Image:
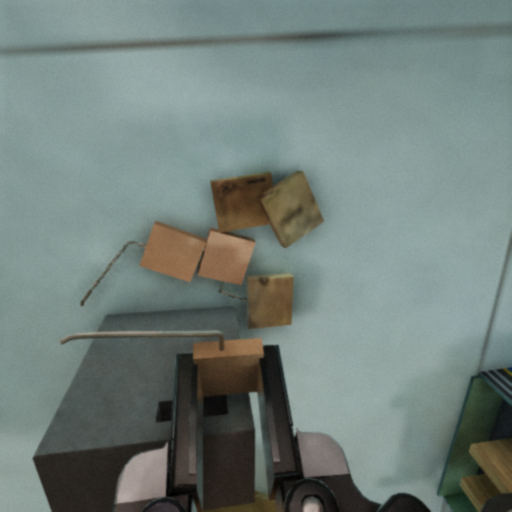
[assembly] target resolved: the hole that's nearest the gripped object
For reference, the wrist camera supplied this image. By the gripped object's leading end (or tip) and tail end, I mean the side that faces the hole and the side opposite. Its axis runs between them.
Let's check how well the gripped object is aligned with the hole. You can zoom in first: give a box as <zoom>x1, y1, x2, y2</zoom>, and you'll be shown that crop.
<zoom>130, 240, 380, 490</zoom>
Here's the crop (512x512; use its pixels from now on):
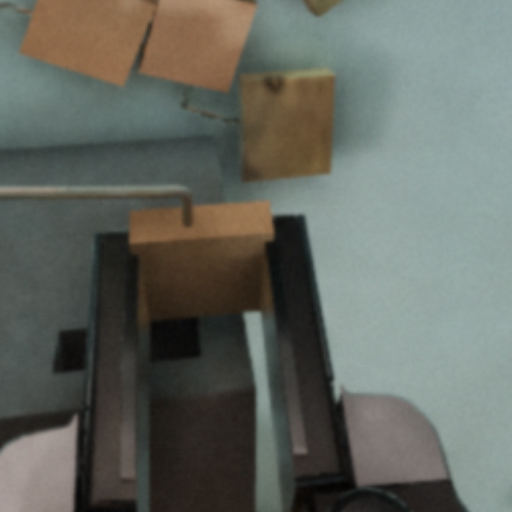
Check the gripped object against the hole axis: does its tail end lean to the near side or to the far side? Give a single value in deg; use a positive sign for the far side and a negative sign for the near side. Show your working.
If it were straight, the gripped object would be seen about 46° from end-on
It's seen about 26° from end-on
Its tail end leans 46 - 26 = 20° to the near side, so its leading end points to the far side
Answer: -20
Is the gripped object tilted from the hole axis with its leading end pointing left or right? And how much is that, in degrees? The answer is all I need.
2° right
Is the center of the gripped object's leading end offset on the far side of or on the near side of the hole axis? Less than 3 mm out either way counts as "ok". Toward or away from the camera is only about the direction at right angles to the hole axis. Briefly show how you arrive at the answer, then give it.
Leading end at (204, 300), hole at (128, 343)
Gap along the axis ≈ 6.5 mm
Pushed straight in, it lands at (204, 328)
Its miss has a component of 5.2 px to the far side
Scale that way ≈ 4.53 px/mm
Offset = 5.2 / 4.53 = 1.1 mm
Answer: ok
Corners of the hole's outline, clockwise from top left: (58, 331), (198, 316), (201, 356), (51, 373)
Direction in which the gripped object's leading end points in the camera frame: [-0.04, 0.74, 0.67]
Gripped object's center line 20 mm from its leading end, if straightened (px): (201, 204)
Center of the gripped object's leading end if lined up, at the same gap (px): (126, 314)
